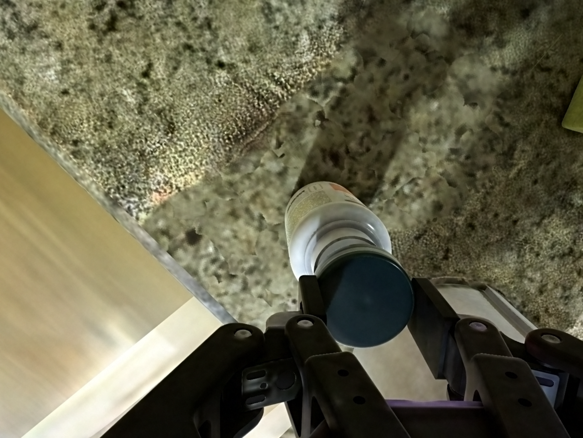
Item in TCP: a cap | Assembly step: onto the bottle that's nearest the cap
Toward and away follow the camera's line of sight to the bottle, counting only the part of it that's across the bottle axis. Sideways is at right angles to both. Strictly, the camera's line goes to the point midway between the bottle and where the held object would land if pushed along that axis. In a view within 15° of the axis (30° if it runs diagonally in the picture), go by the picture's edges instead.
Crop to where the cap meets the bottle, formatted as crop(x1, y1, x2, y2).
crop(270, 240, 410, 380)
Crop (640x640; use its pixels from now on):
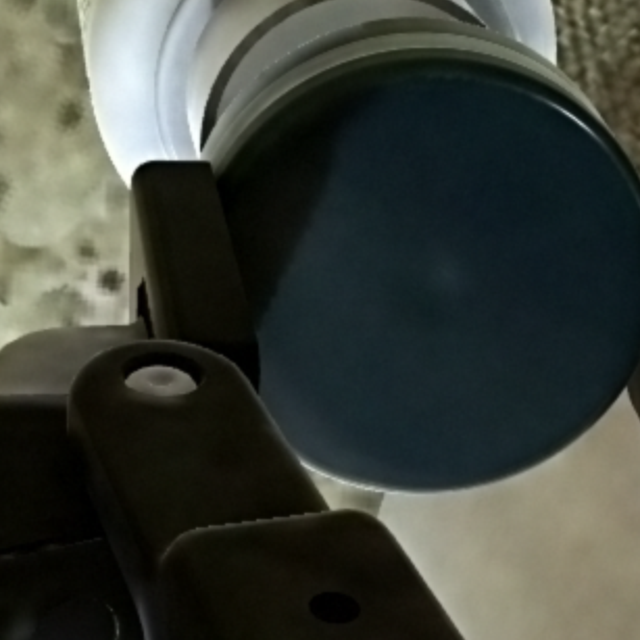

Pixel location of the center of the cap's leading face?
(405, 226)

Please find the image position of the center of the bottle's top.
(365, 141)

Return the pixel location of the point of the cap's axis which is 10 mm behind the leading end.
(422, 272)

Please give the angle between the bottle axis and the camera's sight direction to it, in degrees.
23 degrees

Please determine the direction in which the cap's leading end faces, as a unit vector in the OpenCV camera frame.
[0.01, -0.23, 0.97]

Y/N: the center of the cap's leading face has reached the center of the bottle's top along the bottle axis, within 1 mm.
No

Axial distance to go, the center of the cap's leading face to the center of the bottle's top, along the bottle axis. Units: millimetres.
8.9 mm

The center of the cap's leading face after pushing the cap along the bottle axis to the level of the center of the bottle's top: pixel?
(386, 189)

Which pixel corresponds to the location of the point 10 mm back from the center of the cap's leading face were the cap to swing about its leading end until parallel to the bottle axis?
(429, 271)

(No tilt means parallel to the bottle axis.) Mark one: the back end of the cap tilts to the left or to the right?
left

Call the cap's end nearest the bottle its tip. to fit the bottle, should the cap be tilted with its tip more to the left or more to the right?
left

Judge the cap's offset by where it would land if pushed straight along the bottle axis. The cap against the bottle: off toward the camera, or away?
away

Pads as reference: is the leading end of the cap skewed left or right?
Right
